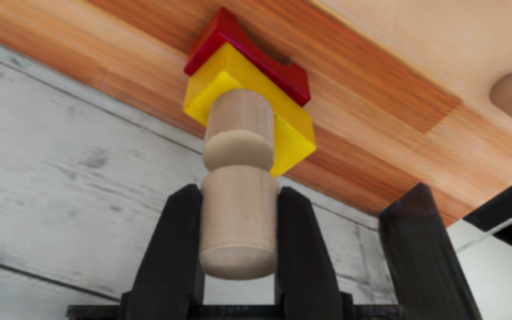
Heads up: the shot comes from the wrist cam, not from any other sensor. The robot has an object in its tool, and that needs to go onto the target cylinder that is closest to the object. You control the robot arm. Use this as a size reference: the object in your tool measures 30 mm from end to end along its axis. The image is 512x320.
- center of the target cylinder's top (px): (238, 159)
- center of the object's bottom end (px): (239, 187)
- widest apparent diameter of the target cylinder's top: 72 px
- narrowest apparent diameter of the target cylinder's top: 54 px
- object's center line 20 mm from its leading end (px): (239, 236)
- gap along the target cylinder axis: 13.0 mm
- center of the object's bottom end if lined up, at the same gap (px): (236, 182)
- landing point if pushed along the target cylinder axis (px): (241, 164)
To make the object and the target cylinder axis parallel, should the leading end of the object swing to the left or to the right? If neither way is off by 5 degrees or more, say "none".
none
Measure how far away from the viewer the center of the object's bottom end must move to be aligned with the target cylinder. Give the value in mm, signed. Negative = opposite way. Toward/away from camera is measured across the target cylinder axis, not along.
-2.6
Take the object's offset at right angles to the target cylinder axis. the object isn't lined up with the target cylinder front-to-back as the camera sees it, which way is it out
back, away from the camera
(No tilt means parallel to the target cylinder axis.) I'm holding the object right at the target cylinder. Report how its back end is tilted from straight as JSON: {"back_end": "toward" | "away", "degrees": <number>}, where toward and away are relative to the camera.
{"back_end": "away", "degrees": 11.1}
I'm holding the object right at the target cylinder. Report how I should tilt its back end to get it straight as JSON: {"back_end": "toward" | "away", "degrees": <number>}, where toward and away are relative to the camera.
{"back_end": "toward", "degrees": 11.1}
